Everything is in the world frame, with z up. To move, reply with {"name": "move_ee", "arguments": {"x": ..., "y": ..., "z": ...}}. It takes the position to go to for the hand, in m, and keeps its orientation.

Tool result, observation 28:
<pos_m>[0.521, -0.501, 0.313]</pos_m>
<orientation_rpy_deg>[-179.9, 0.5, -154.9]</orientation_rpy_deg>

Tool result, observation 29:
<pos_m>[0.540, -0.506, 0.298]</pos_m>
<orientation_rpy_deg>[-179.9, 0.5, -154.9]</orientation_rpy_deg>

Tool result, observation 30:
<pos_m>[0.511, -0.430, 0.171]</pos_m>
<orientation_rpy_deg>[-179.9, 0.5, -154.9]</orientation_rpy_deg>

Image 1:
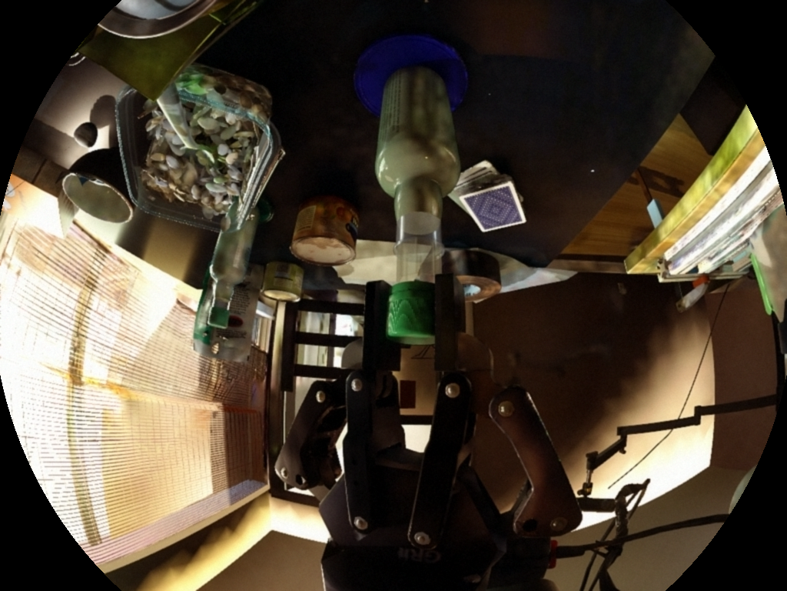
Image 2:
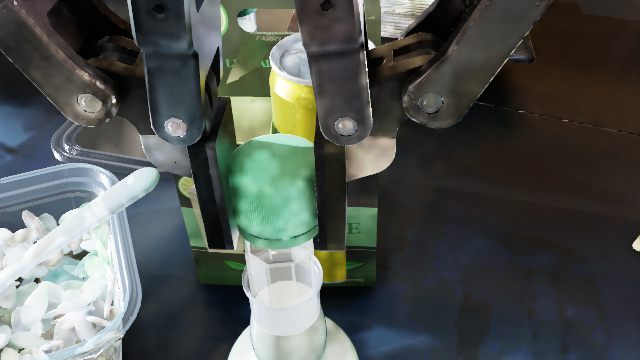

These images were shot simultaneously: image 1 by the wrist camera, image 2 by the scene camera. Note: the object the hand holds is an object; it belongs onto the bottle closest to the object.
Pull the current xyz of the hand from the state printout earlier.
[0.511, -0.430, 0.171]

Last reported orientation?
[-179.9, 0.5, -154.9]

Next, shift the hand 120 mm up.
{"name": "move_ee", "arguments": {"x": 0.511, "y": -0.430, "z": 0.291}}

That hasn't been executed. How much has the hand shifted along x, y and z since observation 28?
[-0.010, 0.071, -0.142]
